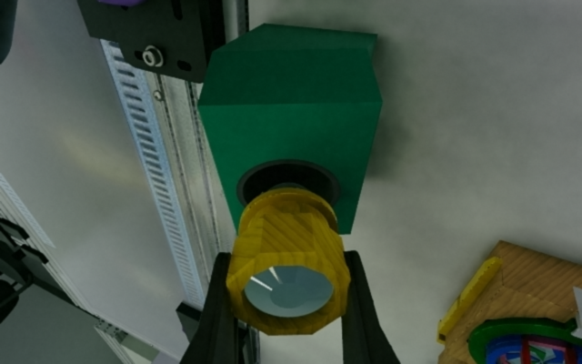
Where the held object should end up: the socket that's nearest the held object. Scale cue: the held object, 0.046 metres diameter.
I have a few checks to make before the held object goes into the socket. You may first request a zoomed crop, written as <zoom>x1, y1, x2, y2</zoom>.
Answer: <zoom>140, 94, 410, 364</zoom>
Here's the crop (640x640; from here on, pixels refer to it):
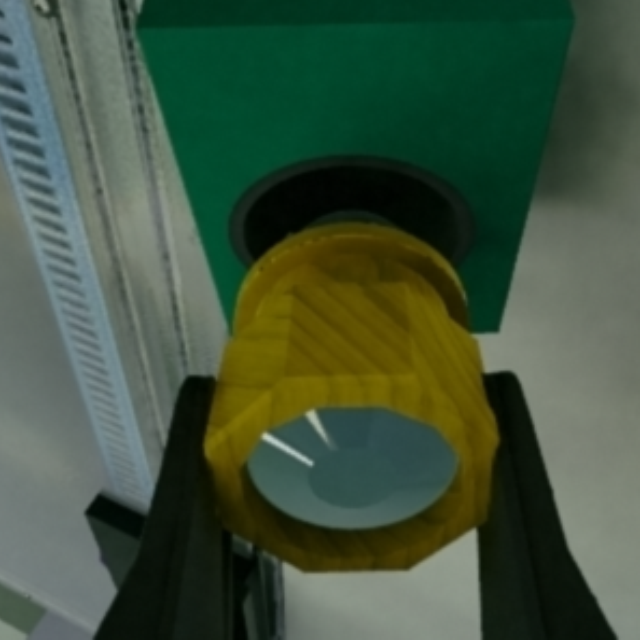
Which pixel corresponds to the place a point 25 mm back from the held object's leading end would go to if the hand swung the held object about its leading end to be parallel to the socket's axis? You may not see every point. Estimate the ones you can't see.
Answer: (351, 360)
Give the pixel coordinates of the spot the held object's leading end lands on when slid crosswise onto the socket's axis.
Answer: (351, 259)
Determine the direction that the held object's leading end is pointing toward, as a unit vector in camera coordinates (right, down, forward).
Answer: [-0.01, -0.51, 0.86]
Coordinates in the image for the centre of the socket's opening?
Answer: (351, 238)
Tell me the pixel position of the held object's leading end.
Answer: (351, 259)
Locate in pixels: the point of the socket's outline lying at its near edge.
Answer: (352, 165)
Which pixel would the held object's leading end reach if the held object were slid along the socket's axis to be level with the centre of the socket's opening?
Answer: (351, 238)
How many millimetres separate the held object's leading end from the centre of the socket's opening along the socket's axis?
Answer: 5.9 mm
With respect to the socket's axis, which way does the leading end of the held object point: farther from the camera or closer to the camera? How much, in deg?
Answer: 21° farther
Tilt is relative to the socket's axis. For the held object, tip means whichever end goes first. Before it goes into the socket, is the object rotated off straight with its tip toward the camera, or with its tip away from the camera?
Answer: It's rotated with its tip away from the camera.
